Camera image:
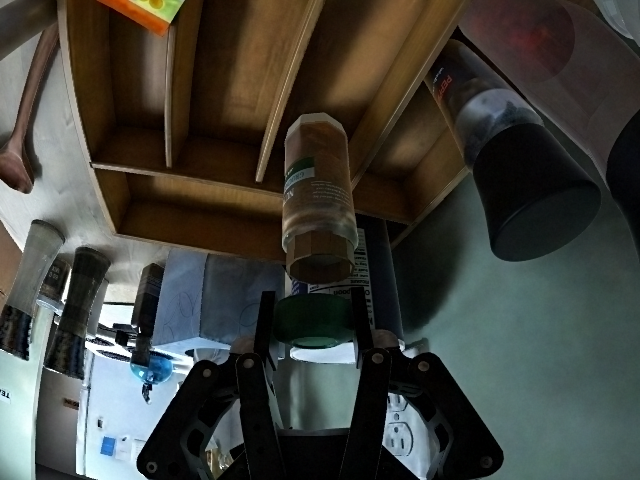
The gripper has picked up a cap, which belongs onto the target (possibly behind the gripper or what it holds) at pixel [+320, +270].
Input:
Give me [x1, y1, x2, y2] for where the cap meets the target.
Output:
[230, 210, 390, 370]
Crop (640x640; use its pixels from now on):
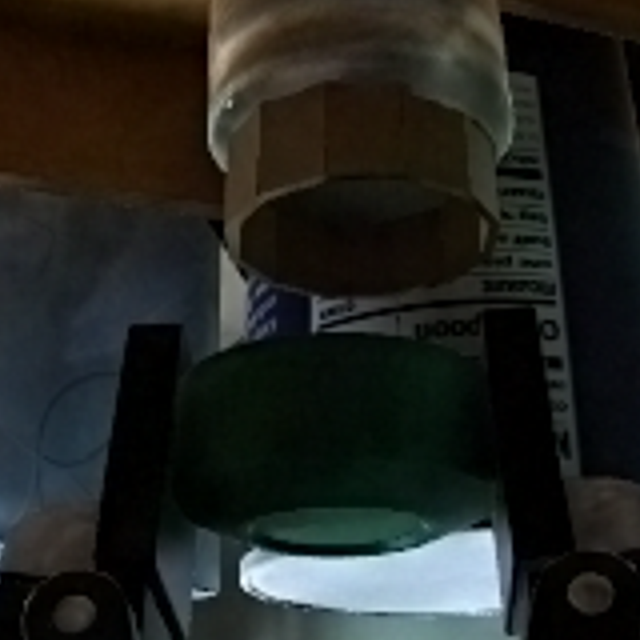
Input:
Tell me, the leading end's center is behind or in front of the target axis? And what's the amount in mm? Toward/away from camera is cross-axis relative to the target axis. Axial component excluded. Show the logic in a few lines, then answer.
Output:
Leading end at (336, 395), target at (361, 242)
Gap along the axis ≈ 16.7 mm
Pushed straight on, it lands at (333, 278)
Its miss has a component of 34.6 px away from the viewer
Scale that way ≈ 3.41 px/mm
Offset = 34.6 / 3.41 = 10.1 mm
Answer: 10.1 mm behind
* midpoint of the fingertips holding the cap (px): (336, 354)
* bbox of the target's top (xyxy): [224, 173, 499, 299]
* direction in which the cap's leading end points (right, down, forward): [-0.02, -0.82, 0.57]
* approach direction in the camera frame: [-0.03, -0.84, 0.55]
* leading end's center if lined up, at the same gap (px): (365, 365)
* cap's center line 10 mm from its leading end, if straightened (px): (337, 469)
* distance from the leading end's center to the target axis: 10.8 mm
